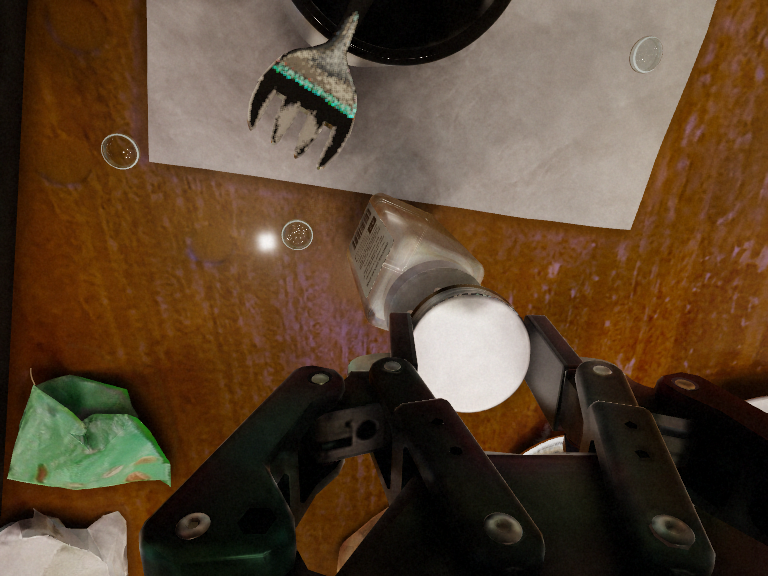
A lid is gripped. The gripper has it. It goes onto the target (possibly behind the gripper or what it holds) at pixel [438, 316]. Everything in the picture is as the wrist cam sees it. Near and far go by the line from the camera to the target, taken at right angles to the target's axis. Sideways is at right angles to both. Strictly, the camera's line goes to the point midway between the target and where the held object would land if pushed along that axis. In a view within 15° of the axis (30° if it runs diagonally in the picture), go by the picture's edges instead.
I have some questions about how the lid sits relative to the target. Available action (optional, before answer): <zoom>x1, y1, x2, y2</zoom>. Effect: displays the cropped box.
<zoom>280, 200, 540, 460</zoom>
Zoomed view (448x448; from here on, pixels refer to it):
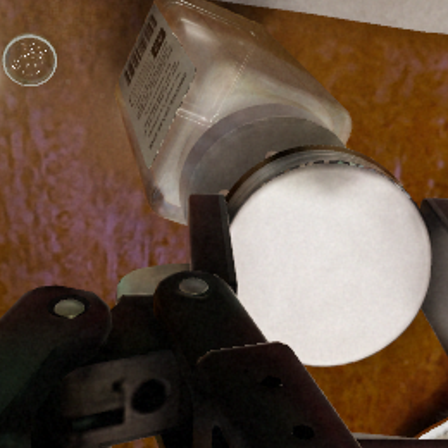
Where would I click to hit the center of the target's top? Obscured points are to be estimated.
x=273, y=201
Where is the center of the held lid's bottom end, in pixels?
x=315, y=247
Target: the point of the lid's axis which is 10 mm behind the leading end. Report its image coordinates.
x=324, y=262
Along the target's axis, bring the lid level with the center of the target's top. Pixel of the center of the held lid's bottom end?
x=290, y=208
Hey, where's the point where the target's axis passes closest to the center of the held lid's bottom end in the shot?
x=297, y=239
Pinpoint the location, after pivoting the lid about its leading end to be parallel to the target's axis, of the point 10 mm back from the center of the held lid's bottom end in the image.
x=331, y=273
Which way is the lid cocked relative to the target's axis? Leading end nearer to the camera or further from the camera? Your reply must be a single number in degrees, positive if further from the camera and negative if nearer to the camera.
17
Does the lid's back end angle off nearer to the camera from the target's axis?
Yes
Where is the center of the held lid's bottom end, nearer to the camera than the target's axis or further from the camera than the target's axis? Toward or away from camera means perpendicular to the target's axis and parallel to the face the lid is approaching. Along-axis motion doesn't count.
Further
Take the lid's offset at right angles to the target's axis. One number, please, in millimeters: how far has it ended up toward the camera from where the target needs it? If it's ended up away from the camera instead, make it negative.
-4 mm
